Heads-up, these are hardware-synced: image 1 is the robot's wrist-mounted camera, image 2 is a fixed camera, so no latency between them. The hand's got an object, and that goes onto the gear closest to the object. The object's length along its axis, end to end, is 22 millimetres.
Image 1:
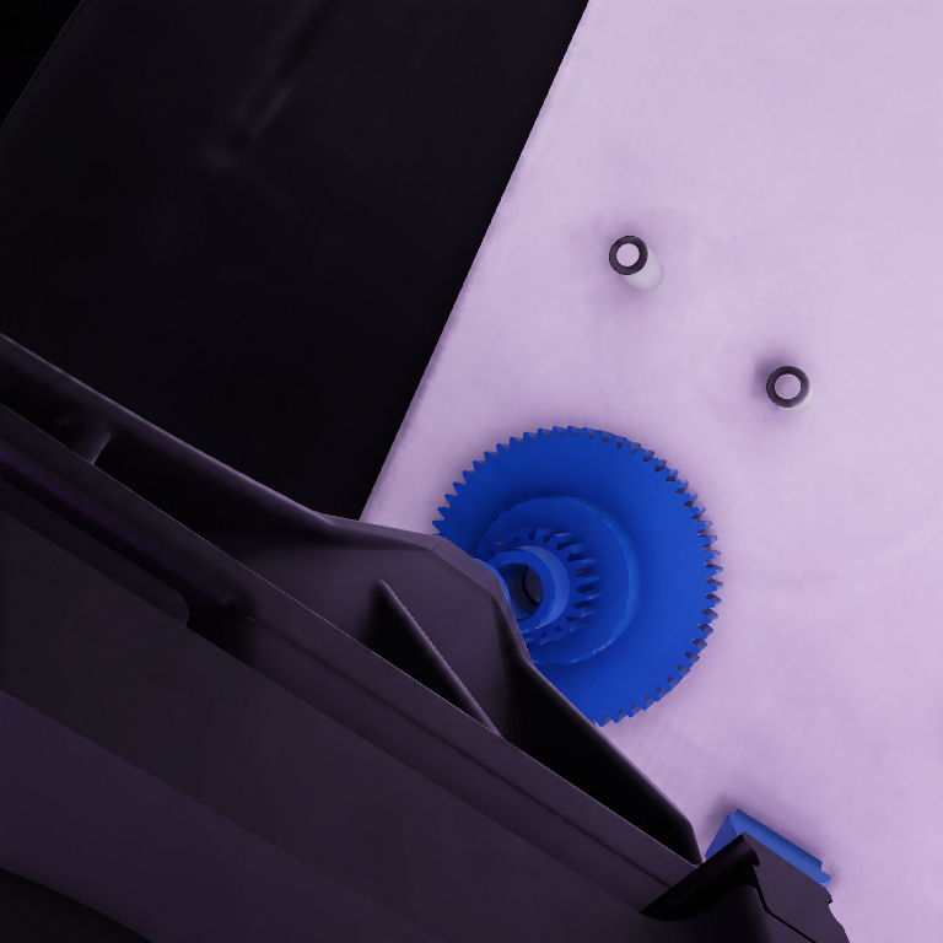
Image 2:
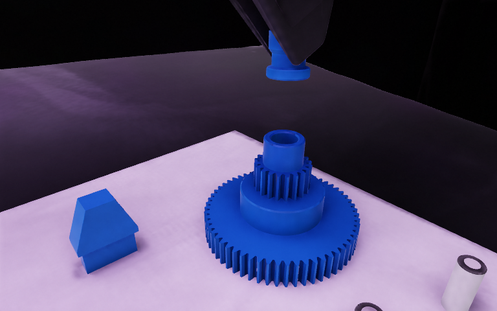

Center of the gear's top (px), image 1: (513, 591)
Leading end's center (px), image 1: (470, 603)
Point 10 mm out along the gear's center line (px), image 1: (494, 595)
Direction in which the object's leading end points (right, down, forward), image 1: [0.43, -0.01, 0.90]
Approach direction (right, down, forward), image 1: [0.35, 0.03, 0.94]
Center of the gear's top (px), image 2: (284, 137)
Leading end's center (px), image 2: (287, 77)
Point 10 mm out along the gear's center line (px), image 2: (286, 111)
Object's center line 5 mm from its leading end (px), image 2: (288, 61)
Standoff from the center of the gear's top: 22.2 mm
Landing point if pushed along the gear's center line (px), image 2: (284, 137)
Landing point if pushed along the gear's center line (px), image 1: (513, 591)
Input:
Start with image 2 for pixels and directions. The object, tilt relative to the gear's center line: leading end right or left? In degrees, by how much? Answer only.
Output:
1 degree right
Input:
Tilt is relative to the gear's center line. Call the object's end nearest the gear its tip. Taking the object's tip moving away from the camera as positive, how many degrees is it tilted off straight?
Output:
-5°
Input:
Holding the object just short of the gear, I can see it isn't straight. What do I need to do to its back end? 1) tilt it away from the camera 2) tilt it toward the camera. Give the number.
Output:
2
